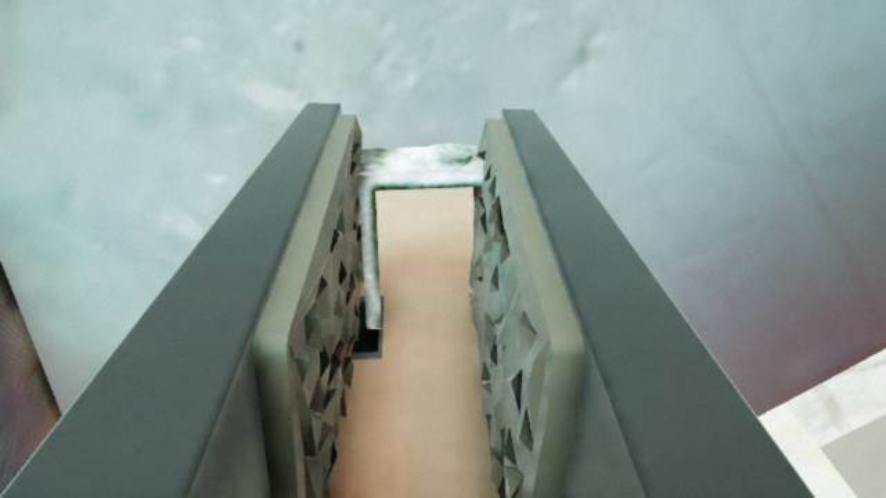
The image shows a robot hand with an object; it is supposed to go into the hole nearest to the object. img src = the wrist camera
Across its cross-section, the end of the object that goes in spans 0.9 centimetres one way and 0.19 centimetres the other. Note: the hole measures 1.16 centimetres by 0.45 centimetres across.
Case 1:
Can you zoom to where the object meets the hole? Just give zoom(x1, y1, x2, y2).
zoom(220, 100, 540, 420)
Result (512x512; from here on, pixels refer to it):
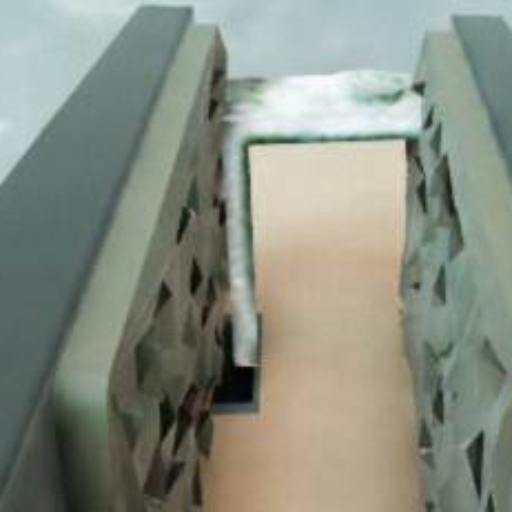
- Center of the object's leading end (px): (246, 345)
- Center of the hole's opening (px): (227, 360)
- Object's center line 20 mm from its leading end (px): (234, 125)
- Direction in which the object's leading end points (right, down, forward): [-0.01, 0.88, 0.48]
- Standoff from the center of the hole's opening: 1.4 mm
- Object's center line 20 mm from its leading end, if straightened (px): (235, 125)
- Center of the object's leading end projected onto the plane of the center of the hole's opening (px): (246, 358)
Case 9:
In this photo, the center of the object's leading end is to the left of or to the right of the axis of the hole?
Right
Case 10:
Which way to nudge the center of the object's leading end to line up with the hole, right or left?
Left
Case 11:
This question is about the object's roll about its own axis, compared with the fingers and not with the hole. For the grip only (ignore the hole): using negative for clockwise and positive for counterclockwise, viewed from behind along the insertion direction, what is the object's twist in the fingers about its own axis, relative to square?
5°
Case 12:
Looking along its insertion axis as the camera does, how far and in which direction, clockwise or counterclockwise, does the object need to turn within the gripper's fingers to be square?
It needs to turn 5° clockwise in the fingers.
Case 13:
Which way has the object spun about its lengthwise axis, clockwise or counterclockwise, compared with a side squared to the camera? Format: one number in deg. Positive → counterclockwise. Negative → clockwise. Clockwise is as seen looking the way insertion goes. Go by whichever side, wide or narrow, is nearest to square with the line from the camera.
0
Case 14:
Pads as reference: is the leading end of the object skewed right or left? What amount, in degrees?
Right, 2°
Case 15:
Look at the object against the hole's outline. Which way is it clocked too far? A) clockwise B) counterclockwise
B
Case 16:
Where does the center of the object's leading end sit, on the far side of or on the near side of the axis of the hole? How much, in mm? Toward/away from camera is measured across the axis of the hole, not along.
Far side, 0.1 mm
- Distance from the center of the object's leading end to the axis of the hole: 1.6 mm
